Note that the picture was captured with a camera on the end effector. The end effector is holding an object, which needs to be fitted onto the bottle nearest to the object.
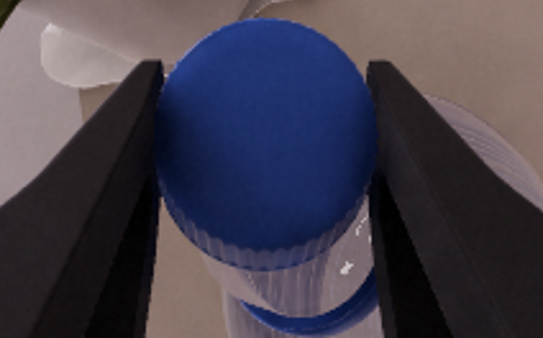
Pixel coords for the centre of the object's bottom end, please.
[264, 149]

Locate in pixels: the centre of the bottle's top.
[273, 201]

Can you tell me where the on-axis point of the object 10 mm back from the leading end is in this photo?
[265, 128]

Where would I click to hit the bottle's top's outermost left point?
[194, 211]

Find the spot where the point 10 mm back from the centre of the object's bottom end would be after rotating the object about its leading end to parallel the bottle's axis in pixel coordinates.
[231, 127]

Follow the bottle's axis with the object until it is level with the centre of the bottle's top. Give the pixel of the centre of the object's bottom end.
[288, 166]

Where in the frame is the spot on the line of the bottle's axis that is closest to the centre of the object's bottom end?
[247, 186]

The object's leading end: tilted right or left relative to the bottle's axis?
Left

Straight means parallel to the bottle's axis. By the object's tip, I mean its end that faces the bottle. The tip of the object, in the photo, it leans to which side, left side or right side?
left

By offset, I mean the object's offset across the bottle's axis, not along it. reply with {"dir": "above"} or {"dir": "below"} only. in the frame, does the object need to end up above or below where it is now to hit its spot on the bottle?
{"dir": "below"}

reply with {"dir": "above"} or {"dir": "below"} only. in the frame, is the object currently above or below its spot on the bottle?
{"dir": "above"}
